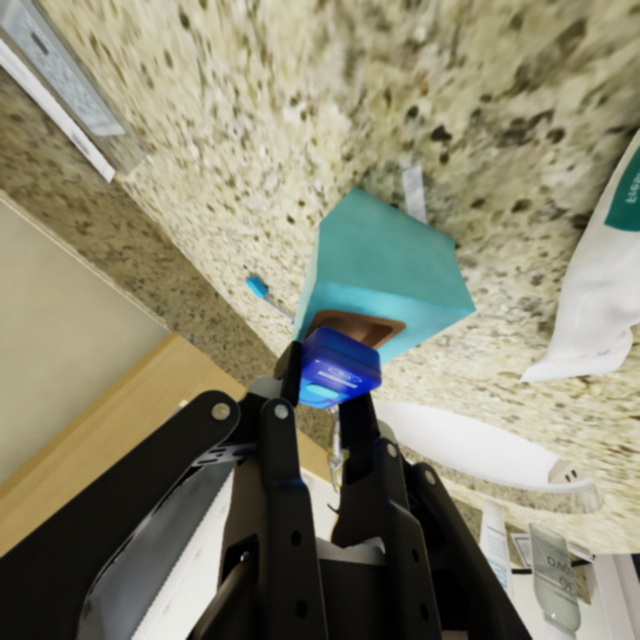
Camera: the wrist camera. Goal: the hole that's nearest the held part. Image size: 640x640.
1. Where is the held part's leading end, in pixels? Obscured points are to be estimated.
[325, 359]
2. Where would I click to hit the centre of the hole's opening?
[343, 343]
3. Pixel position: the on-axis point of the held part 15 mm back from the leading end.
[322, 383]
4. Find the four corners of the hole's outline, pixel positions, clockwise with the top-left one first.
[323, 315], [398, 327], [355, 361], [303, 354]
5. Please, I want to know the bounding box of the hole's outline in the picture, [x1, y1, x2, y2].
[303, 315, 398, 361]
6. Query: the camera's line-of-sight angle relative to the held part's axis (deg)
59.4 degrees
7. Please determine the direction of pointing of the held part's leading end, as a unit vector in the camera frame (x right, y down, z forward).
[0.12, -0.74, 0.66]
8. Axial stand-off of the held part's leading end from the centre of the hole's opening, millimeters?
10.9 mm
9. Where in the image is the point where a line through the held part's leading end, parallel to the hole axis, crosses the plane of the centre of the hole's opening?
[325, 342]
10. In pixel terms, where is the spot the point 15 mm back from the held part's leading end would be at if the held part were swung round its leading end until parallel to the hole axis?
[324, 385]
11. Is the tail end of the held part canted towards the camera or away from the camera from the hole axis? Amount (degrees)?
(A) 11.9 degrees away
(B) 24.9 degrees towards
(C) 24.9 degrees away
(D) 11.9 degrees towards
D
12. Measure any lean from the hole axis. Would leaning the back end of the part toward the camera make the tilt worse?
Yes
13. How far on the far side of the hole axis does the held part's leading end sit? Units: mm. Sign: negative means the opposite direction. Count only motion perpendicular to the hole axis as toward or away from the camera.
-0.8
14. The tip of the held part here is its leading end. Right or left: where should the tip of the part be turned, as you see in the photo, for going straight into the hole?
left
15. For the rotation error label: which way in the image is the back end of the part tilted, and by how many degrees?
Left, 3.8°
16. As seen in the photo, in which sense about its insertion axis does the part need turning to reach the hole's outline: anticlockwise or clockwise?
anticlockwise
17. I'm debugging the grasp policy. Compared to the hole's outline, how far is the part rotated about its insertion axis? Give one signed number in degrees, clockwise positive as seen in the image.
16.9°
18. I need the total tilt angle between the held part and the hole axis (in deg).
12.5 degrees
